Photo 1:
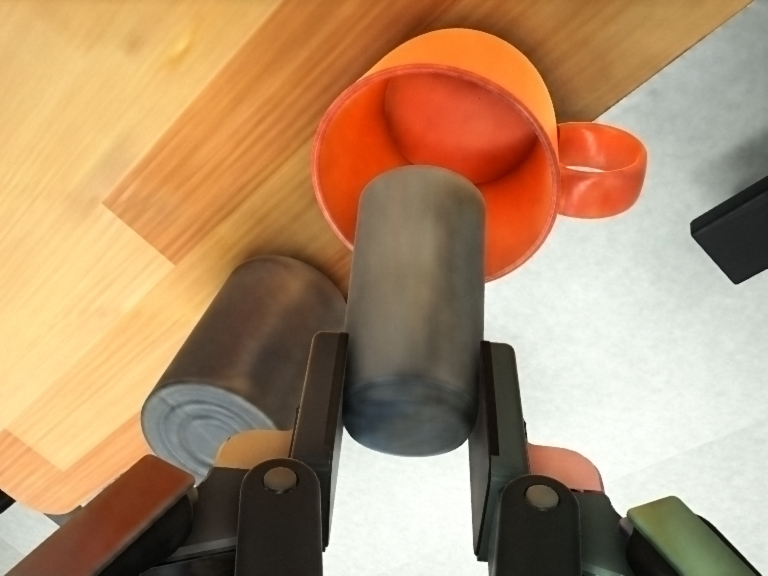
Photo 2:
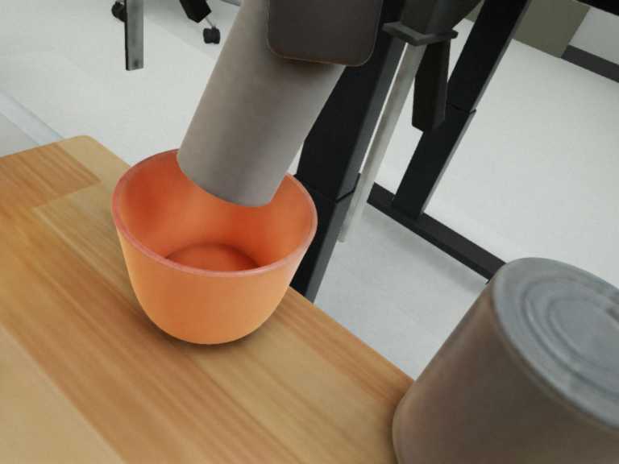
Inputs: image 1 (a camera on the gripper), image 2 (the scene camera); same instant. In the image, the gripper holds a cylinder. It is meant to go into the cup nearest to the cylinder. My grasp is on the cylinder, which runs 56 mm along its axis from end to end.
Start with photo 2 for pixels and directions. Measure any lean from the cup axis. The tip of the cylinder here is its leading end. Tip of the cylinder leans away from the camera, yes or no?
No

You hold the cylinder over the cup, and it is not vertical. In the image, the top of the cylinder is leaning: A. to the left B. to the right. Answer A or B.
B

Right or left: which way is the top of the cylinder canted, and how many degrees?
Right, 17 degrees
